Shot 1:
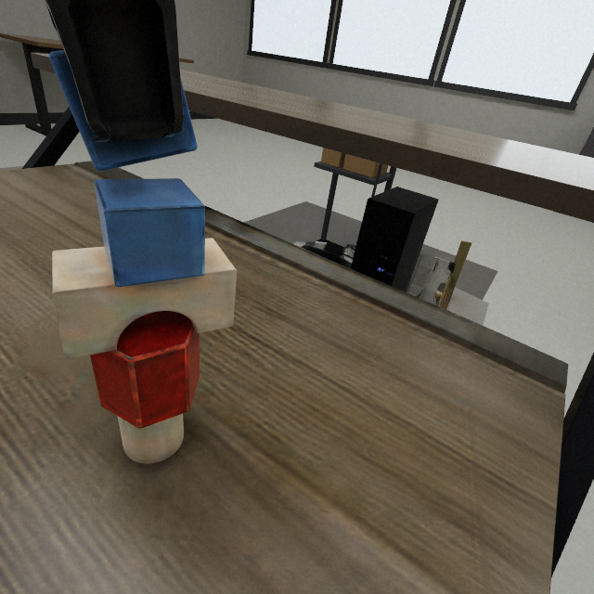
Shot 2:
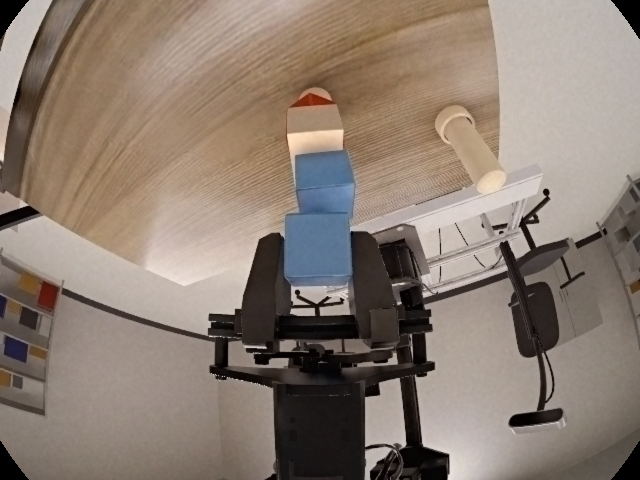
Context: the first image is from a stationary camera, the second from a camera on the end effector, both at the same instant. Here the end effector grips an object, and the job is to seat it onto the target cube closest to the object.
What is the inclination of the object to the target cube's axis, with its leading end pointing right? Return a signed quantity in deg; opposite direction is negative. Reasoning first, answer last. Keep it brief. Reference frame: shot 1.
Leading end at (142, 152)
10 mm back along its center line: (131, 119)
If it were straight, that would be at (140, 119)
The difference has a component of 8.3 px left
At about 3.48 px/mm, that's 8.3 / 3.48 = 2.4 mm
Its tail end leans asin(2.4 / 10) = 14° that way, so its leading end points right
Answer: 14

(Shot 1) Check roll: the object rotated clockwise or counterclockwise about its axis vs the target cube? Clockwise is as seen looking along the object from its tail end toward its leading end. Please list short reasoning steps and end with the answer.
Across its leading end, its midline runs from (93, 162) to (188, 142)
Matched to the target cube, that would run from (93, 163) to (188, 142)
So it's rolled about 2° clockwise
Answer: clockwise

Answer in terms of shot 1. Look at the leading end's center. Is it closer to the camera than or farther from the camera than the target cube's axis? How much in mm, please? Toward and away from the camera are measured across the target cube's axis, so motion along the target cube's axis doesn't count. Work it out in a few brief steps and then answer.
Shot 1: leading end at (142, 152), target cube at (148, 191)
Shot 2: leading end at (317, 224), target cube at (326, 205)
Let g be the gap along the axis, d the offset away from shot 1's camera, and s the offset to the right in shot 1
s ≈ -0.6 mm
In shot 1 it looks 12.4 mm out along the axis: 0.95 g + 0.32 d = 12.4
In shot 2 it looks -5.7 mm across the axis (right is positive): -0.98 d + 0.21 s = -5.7
Solving: g = 11.1 mm, d = 5.7 mm
Answer: farther, 5.7 mm

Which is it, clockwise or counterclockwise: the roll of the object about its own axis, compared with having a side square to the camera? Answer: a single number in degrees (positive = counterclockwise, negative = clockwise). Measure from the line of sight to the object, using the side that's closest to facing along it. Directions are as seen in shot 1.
4
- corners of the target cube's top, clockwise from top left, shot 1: (92, 178), (181, 177), (206, 205), (103, 210)
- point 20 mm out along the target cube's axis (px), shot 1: (142, 126)
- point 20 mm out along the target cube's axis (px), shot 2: (330, 238)
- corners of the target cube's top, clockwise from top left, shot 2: (294, 189), (356, 183), (353, 219), (301, 224)
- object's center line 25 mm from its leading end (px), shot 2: (318, 273)
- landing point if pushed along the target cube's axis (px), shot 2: (315, 206)
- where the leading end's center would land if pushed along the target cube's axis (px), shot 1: (145, 186)

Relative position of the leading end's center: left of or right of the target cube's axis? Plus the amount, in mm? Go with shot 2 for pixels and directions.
left, 5.7 mm

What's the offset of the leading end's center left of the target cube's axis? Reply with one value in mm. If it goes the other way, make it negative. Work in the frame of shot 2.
5.7
